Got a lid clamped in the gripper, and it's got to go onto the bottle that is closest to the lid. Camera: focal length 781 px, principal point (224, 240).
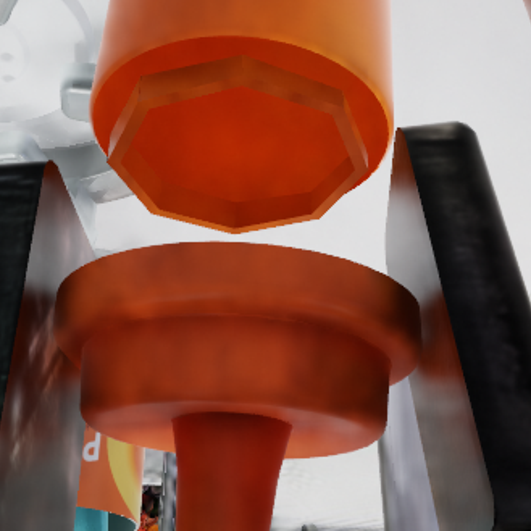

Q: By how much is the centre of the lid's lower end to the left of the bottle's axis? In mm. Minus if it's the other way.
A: -0.3

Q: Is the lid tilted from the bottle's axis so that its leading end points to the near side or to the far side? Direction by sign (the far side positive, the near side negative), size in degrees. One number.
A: -5

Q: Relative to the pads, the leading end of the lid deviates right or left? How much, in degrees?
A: 4° right

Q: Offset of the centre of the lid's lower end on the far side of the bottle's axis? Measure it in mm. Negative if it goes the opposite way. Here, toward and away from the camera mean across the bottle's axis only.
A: -2.2
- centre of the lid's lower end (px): (237, 310)
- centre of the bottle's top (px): (236, 167)
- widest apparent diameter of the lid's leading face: 362 px
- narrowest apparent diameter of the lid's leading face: 133 px
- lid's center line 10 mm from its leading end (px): (235, 411)
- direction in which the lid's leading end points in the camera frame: [0.03, -0.90, 0.44]
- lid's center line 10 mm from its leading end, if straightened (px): (235, 409)
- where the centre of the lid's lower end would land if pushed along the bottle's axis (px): (239, 155)
